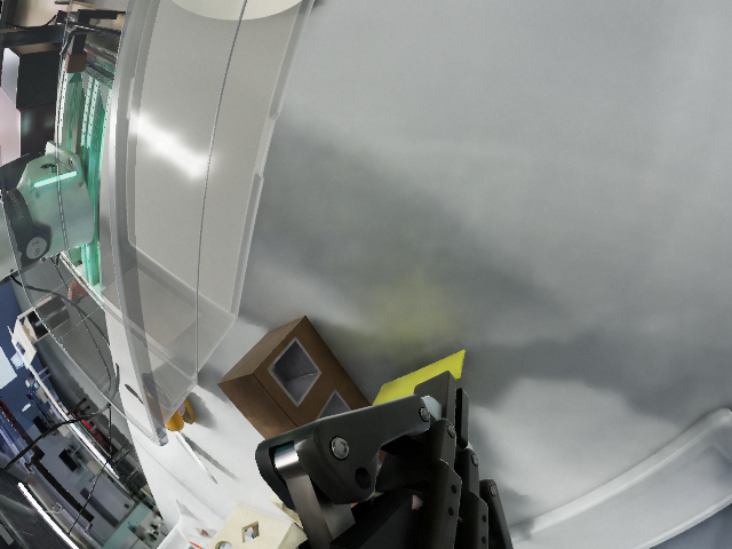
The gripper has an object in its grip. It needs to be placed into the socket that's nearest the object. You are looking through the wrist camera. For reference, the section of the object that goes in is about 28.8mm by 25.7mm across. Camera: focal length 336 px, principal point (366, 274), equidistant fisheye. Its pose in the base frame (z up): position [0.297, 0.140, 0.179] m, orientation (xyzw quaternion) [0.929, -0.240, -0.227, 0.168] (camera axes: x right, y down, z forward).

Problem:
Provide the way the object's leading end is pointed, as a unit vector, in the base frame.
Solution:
[-0.99, -0.09, 0.07]

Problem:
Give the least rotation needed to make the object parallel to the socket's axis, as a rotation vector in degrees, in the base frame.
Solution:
[0, -4, -5]

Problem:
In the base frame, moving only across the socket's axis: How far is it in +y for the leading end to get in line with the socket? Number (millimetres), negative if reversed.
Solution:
5.7
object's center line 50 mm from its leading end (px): (458, 386)

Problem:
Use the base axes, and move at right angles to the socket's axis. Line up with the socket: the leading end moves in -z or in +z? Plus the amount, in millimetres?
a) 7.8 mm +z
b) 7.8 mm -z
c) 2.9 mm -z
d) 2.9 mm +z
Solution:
a
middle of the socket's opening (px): (337, 421)
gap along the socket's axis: 33.4 mm
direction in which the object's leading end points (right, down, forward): [-0.75, 0.47, 0.46]

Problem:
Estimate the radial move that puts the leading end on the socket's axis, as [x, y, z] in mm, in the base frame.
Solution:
[0.0, 5.7, 7.8]
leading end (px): (386, 412)
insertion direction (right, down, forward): [-0.78, 0.37, 0.50]
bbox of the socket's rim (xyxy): [315, 392, 356, 451]

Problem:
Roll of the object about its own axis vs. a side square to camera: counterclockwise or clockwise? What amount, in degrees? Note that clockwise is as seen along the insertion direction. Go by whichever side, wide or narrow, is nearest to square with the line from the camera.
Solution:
counterclockwise, 31°

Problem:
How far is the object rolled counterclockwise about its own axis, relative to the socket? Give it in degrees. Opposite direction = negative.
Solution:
-6

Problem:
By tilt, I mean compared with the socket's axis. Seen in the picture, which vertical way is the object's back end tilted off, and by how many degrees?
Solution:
Up, 6°

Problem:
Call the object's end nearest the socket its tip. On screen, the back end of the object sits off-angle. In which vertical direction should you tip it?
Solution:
Down

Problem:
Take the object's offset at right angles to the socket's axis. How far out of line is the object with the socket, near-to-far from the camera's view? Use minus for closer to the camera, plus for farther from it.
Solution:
+9.6 mm

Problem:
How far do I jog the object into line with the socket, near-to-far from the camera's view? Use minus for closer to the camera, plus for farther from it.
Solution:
-9.6 mm
